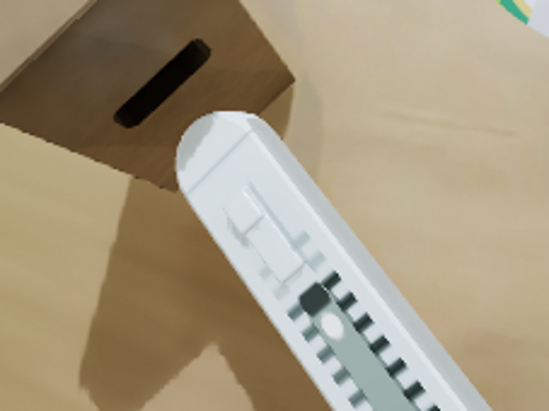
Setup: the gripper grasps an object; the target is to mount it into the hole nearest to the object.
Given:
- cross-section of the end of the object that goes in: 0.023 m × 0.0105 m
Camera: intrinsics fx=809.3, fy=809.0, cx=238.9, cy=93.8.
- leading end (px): (200, 124)
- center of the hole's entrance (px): (163, 84)
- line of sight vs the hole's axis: 65 deg
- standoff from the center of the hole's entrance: 11 mm
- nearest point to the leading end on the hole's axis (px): (194, 119)
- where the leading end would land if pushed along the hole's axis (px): (170, 90)
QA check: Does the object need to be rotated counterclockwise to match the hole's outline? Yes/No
No
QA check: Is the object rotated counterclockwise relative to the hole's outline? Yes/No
Yes
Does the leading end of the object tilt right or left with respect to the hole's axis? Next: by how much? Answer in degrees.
5 deg right
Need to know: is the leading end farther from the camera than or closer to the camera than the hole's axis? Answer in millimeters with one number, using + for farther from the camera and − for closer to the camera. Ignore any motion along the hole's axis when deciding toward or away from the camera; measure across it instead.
5
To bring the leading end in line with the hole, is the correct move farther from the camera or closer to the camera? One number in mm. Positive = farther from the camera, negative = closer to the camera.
-5
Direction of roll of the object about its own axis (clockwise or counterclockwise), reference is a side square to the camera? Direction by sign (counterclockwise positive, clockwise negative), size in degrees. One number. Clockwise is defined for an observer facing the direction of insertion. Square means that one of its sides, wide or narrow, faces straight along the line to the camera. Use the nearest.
24
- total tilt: 5 deg
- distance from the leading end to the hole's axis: 5 mm
